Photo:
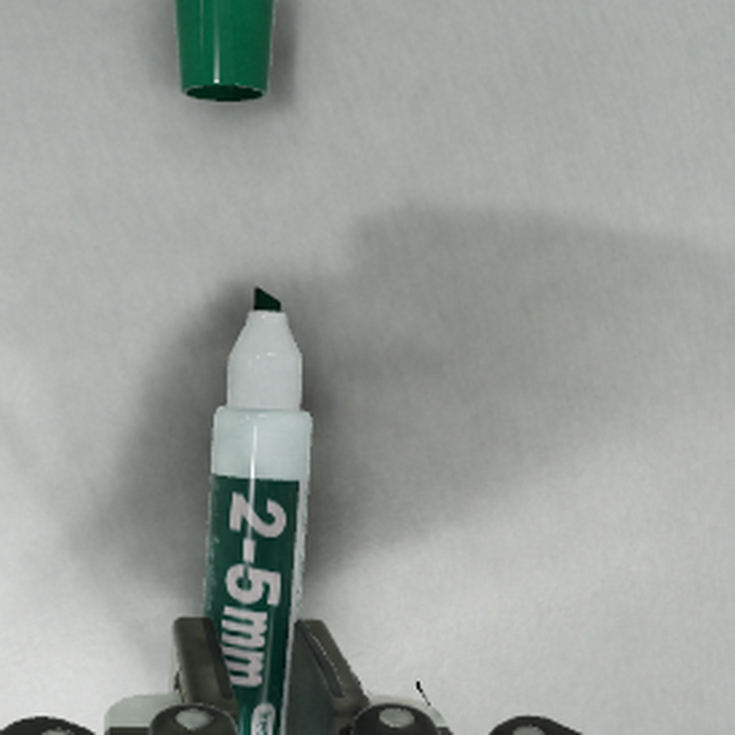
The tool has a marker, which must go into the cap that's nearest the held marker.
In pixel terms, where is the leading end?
(262, 286)
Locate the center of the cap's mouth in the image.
(224, 93)
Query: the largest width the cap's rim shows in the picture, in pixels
77
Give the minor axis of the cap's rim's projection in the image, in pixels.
15
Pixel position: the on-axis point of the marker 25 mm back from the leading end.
(257, 427)
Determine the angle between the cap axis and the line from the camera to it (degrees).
78
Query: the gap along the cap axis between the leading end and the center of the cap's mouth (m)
0.0341
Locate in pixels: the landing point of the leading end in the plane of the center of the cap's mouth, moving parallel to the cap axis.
(265, 98)
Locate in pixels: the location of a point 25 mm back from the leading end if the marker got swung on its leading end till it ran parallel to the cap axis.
(257, 425)
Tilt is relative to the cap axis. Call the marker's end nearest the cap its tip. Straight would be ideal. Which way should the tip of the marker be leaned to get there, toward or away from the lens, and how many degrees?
Toward the lens, 7°
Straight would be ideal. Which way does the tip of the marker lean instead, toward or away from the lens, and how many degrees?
Away from the lens, 7°
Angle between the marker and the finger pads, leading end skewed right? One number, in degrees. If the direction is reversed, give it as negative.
1
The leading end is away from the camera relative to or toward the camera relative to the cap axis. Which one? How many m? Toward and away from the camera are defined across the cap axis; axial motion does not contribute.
Unclear from this view: probably between 0.0030 m toward and 0.0070 m away. A closer look or another angle would help.
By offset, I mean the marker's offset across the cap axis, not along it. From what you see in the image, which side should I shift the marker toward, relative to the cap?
The left
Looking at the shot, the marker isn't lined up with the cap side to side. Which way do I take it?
Left
